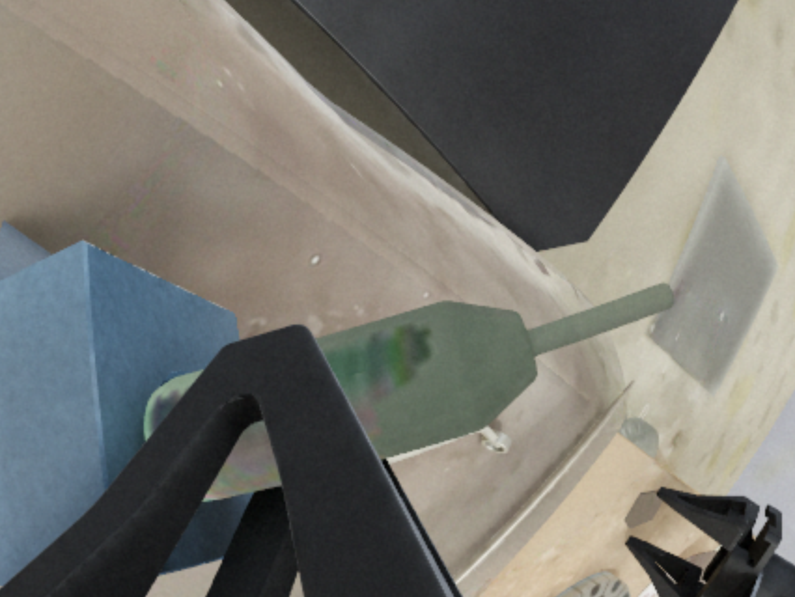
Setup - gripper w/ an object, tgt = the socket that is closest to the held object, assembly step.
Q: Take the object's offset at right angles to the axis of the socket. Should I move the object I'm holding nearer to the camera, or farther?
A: I should move it farther.

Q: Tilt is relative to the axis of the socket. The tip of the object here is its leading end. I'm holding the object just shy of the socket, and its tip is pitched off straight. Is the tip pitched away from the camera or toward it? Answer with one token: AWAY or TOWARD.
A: TOWARD

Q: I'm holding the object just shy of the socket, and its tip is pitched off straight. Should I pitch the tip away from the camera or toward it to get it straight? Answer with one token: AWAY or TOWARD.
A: AWAY
